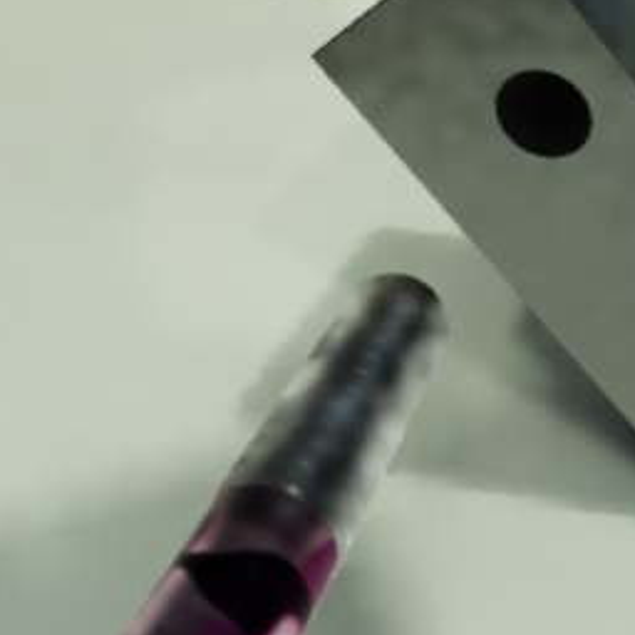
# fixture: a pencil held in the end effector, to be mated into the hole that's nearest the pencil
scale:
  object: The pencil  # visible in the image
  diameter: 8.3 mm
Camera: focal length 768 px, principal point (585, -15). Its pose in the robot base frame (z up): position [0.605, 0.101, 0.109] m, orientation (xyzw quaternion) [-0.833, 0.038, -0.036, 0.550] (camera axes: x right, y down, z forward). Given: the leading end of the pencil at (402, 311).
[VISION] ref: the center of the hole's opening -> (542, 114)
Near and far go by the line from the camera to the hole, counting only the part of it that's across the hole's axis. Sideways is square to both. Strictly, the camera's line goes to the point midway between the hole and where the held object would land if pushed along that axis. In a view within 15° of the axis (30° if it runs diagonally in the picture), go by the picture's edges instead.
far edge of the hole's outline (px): (521, 148)
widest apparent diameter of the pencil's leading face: 105 px
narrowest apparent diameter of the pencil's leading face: 82 px
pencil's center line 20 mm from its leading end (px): (256, 565)
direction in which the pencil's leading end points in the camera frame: [0.17, -0.28, 0.94]
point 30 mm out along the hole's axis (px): (429, 306)
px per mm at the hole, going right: 8.6
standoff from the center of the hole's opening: 32.5 mm
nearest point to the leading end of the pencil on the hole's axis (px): (415, 329)
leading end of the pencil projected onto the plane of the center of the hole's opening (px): (534, 101)
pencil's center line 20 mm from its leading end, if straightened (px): (231, 583)

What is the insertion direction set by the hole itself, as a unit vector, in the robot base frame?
[0.36, 0.93, 0.00]

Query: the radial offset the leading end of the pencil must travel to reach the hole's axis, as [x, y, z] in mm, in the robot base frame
[0.9, -0.3, -1.7]

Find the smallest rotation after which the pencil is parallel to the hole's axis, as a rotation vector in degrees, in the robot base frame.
[6, -2, -5]

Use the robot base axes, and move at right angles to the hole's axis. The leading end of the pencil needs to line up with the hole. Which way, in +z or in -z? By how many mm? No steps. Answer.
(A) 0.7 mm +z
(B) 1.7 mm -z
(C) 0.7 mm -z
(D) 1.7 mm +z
B

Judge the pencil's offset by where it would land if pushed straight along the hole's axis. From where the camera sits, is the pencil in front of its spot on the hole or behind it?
in front

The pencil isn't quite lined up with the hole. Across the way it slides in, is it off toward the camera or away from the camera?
toward

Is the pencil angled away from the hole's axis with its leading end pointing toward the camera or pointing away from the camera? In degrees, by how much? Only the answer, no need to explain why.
away, 8°

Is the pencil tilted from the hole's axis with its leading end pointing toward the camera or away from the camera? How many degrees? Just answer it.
away, 8°
